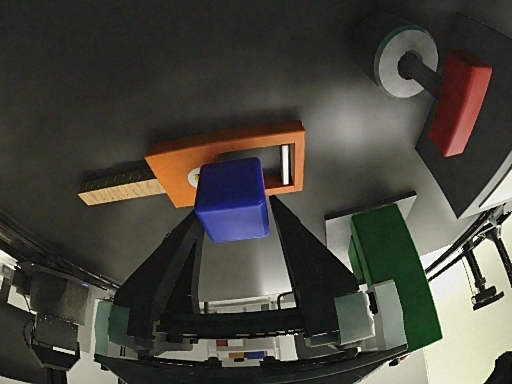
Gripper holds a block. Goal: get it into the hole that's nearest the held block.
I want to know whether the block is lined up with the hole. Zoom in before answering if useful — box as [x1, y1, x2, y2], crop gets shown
[130, 90, 330, 290]
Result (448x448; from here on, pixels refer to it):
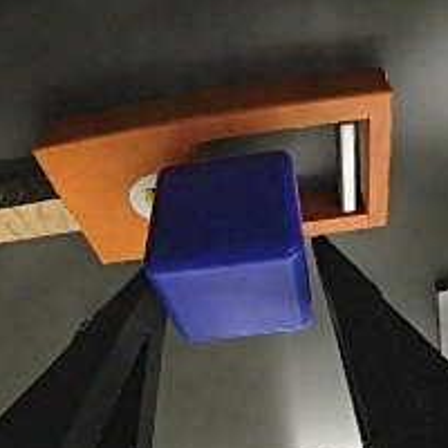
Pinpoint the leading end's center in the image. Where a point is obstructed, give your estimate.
(233, 199)
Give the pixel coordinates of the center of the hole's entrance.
(285, 181)
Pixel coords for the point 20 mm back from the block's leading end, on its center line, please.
(233, 246)
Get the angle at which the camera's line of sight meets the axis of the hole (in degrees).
47
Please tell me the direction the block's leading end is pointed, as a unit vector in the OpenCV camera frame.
[-0.06, -0.73, 0.68]
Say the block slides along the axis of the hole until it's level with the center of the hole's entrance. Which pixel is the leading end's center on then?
(233, 187)
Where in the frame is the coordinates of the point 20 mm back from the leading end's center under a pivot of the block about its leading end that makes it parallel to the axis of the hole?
(235, 249)
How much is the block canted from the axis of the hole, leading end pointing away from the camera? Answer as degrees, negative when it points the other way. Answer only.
+4
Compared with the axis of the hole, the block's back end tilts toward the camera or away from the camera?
toward
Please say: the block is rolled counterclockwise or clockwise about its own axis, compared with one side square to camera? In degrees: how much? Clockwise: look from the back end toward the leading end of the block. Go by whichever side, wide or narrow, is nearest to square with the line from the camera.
11 degrees counterclockwise
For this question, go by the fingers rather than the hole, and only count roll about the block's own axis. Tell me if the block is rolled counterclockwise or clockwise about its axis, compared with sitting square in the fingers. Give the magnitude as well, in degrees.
1 degree clockwise
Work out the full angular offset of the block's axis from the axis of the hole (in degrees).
5
